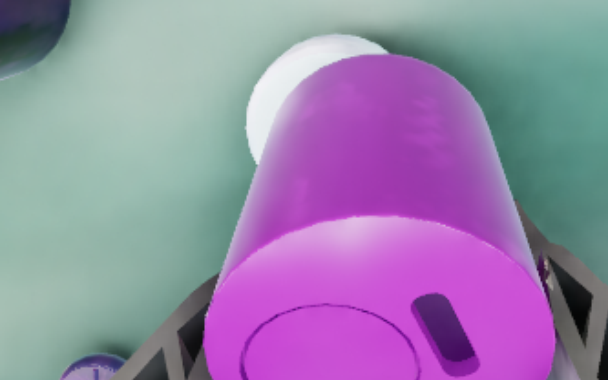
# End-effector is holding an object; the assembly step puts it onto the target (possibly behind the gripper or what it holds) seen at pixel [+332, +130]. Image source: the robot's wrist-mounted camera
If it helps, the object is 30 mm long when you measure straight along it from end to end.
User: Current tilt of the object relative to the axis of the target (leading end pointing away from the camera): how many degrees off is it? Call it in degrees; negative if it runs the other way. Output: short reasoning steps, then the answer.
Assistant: Leading end at (379, 155)
30 mm back along its center line: (378, 357)
If it were straight, that would be at (371, 294)
The difference has a component of 65.1 px away from the camera
At about 11.46 px/mm, that's 65.1 / 11.46 = 5.7 mm
Its back end leans asin(5.7 / 30) = 11° that way, so its leading end points towards the camera
Final answer: -11
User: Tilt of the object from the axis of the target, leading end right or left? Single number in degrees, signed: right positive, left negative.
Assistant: -3
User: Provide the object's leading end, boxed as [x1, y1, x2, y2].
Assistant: [269, 52, 490, 243]
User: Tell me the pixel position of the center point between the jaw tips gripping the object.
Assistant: (377, 177)
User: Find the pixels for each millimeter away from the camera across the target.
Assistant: 7.3
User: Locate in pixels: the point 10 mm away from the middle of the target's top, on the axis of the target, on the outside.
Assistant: (323, 156)
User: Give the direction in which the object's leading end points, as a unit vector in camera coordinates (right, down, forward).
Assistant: [0.01, -0.43, 0.90]
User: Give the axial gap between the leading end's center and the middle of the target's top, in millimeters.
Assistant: 4.6 mm
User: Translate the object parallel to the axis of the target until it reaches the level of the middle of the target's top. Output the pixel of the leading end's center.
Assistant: (380, 143)
